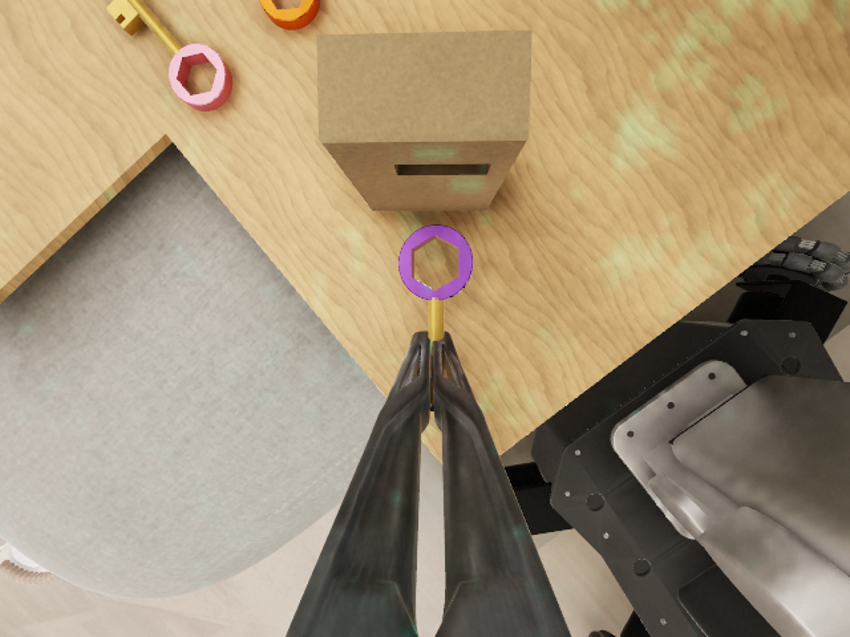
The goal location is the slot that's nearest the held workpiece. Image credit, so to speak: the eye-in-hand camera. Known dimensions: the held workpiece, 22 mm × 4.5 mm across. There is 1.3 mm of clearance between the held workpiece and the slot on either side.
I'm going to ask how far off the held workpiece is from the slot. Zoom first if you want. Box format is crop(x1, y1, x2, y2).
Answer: crop(300, 130, 590, 420)
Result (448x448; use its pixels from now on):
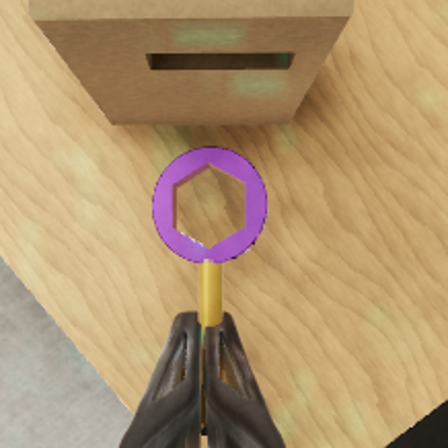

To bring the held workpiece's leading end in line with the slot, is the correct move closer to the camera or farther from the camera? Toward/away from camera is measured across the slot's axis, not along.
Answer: closer

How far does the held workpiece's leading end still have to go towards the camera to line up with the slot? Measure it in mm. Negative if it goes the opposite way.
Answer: 9

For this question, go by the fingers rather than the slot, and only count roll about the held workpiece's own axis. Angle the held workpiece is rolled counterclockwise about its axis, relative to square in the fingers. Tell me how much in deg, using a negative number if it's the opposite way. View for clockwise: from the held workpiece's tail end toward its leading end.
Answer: 7

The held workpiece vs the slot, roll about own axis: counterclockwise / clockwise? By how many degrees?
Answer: 8° counterclockwise

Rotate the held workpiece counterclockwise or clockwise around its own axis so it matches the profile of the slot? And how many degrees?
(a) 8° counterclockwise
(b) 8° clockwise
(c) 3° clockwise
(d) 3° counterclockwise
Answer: b
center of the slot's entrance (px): [219, 61]
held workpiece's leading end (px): [209, 148]
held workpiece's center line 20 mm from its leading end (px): [209, 254]
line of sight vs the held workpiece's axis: 77°
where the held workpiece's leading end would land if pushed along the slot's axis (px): [210, 81]
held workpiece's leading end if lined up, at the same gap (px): [219, 137]
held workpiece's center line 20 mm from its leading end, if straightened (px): [209, 254]
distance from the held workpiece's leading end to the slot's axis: 9 mm
